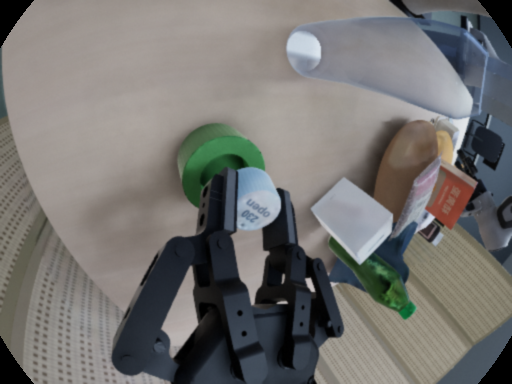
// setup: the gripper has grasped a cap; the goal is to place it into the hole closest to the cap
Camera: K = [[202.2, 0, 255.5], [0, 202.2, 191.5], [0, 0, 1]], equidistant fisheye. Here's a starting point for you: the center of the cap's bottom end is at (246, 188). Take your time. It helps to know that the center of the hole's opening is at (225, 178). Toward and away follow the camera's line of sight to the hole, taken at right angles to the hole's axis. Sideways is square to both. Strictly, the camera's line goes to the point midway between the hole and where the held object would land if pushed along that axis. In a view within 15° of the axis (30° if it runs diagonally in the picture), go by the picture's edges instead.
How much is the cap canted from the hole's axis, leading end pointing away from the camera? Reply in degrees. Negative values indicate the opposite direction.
-0.1

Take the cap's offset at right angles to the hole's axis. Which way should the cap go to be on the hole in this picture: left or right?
left

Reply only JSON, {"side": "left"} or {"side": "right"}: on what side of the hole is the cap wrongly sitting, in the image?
{"side": "right"}

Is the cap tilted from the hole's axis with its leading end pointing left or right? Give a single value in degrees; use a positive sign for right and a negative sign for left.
+9.8

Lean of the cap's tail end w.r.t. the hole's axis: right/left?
Left

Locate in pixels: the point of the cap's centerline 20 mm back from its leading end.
(254, 209)

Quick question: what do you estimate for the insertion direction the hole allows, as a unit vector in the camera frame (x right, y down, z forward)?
[-0.41, -0.52, 0.74]

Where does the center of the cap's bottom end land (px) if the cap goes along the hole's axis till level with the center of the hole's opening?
(235, 173)
